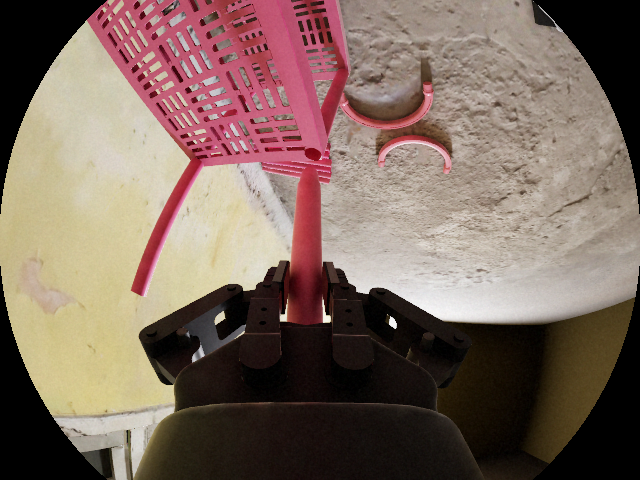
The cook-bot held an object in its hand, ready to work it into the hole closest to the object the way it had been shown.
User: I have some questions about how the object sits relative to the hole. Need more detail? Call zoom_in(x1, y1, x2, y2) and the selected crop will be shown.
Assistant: zoom_in(250, 140, 350, 240)
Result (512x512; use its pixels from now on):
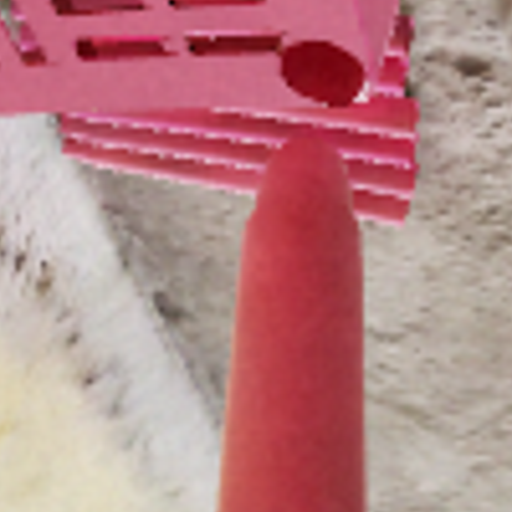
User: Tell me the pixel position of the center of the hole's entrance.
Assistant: (322, 72)
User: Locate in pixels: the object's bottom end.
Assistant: (305, 171)
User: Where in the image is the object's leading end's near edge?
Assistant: (314, 138)
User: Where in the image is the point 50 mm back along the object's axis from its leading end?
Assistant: (298, 322)
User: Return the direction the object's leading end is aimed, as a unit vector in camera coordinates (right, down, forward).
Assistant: [-0.01, -0.79, 0.61]
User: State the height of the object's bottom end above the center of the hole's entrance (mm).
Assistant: 30.8 mm
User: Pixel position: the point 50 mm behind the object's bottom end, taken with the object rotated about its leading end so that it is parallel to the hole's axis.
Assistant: (246, 359)
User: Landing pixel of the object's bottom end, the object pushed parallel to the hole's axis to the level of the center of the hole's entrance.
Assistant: (336, 76)
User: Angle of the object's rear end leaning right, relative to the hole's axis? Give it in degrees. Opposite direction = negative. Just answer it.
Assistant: 8
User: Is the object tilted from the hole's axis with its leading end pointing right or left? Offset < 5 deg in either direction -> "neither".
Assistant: Left
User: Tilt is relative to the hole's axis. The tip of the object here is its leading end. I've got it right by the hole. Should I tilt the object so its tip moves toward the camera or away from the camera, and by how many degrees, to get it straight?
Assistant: Tip toward the camera, 18°
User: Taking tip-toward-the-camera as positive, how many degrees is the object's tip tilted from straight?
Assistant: -18 degrees
